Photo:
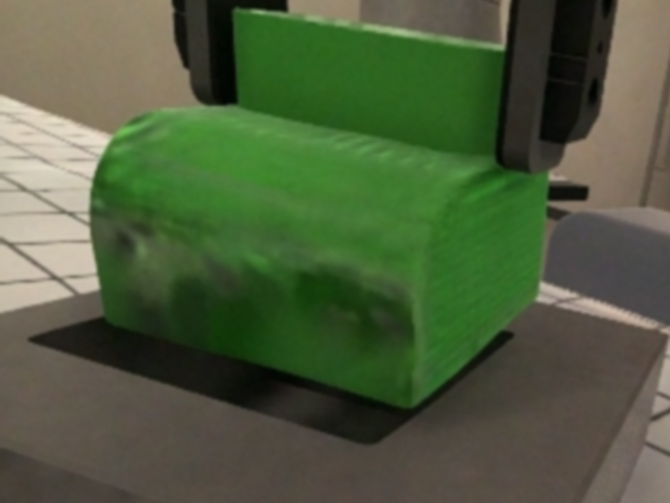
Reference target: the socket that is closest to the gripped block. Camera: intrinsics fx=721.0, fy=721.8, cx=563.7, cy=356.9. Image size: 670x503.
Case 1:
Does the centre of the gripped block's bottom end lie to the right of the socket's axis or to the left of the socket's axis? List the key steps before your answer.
Lower end at [351, 310], socket at [310, 336]
Gap along the axis ≈ 4.6 mm
Pushed straight in, it lands at [350, 331]
Its miss has a component of 39.1 px right
Scale that way ≈ 5.0 px/mm
Offset = 39.1 / 5.0 = 7.8 mm
Answer: right

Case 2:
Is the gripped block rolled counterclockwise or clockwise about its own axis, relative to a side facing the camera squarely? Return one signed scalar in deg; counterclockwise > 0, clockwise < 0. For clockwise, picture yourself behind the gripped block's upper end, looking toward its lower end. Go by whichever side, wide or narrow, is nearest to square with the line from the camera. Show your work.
Across its lower end, its midline runs from [224, 278] to [490, 346]
Square to the camera, that would run from [184, 306] to [499, 314]
So it's rolled about 32° clockwise
Answer: -32

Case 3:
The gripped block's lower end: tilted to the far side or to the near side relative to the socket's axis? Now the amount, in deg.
4° to the far side

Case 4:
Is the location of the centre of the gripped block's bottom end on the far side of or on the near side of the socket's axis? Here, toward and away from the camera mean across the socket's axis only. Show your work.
Lower end at [351, 310], socket at [310, 336]
Gap along the axis ≈ 4.6 mm
Pushed straight in, it lands at [350, 331]
Its miss has a component of 7.7 px to the far side
Scale that way ≈ 1.65 px/mm
Offset = 7.7 / 1.65 = 4.7 mm
Answer: far side

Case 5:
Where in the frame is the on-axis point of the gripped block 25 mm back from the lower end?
[352, 194]

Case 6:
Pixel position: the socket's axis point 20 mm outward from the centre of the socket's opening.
[315, 241]

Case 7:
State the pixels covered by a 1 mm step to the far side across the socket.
1.7

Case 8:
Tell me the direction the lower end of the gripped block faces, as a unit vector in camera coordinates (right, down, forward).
[-0.13, 0.90, 0.42]
